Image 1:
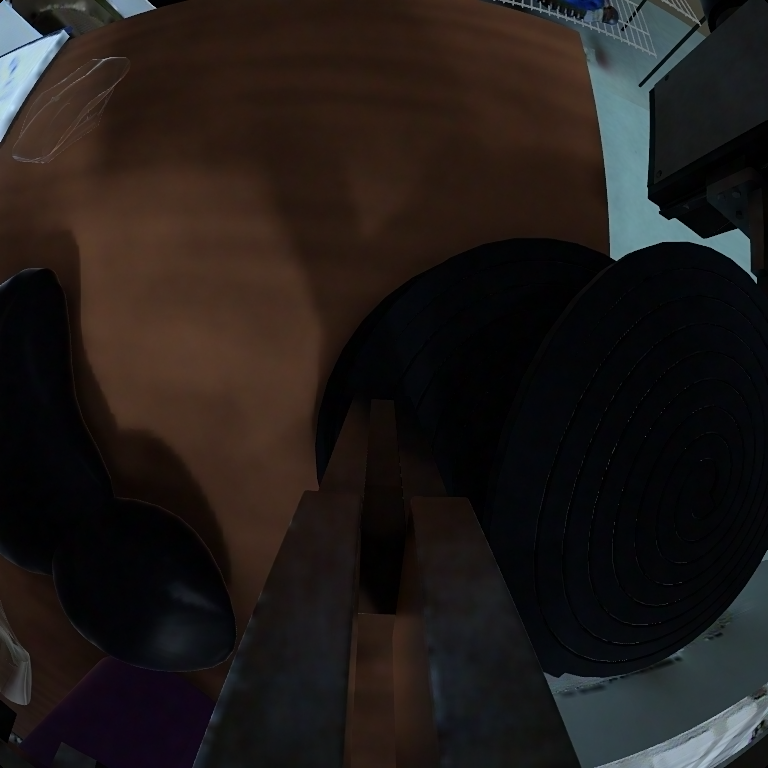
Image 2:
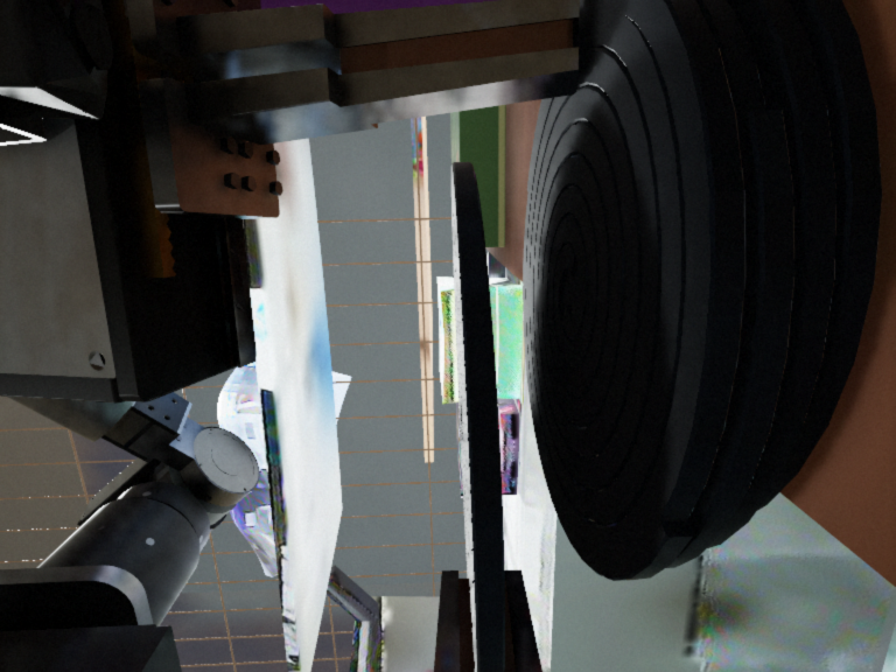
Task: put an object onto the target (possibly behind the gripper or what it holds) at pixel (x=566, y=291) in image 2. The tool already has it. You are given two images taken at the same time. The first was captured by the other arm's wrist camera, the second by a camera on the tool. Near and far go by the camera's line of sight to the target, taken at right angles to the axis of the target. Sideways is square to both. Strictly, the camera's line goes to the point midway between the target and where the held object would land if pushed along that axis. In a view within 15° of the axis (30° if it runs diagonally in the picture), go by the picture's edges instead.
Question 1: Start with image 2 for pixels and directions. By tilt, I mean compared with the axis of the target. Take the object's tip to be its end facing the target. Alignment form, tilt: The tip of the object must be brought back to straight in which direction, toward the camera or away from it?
The tip must be brought back 2° away from the camera.
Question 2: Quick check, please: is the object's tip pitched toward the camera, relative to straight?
Yes
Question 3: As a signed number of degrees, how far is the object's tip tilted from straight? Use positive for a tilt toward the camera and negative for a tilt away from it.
+2°
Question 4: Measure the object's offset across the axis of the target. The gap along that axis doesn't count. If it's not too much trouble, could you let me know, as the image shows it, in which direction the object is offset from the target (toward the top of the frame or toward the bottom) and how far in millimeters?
Toward the bottom of the frame, 29.1 mm
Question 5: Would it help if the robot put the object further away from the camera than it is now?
No
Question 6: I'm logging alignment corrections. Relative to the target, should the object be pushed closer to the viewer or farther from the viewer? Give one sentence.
It should be pushed closer to the viewer.
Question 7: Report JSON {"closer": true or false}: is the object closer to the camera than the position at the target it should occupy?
{"closer": false}
